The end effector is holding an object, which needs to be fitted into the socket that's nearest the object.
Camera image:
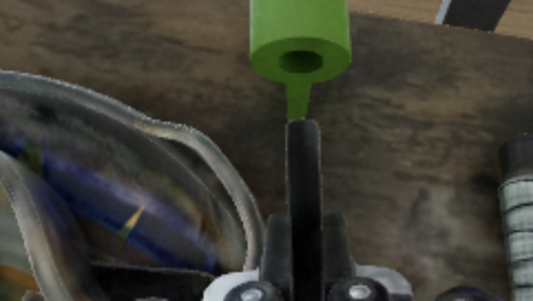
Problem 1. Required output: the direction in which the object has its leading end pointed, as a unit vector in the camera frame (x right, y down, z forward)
[-0.04, -0.97, 0.26]
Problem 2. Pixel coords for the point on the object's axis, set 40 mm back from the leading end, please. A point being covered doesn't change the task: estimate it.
[306, 261]
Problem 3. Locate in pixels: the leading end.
[302, 121]
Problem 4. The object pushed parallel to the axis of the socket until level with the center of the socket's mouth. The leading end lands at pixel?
[300, 66]
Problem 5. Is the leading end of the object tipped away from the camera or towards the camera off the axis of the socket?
towards
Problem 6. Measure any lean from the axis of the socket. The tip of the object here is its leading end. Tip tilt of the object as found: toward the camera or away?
As found, the tip is tilted 10° toward the camera.
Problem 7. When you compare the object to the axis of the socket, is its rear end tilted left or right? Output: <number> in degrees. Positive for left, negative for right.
0
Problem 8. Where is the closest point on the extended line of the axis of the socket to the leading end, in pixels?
[302, 117]
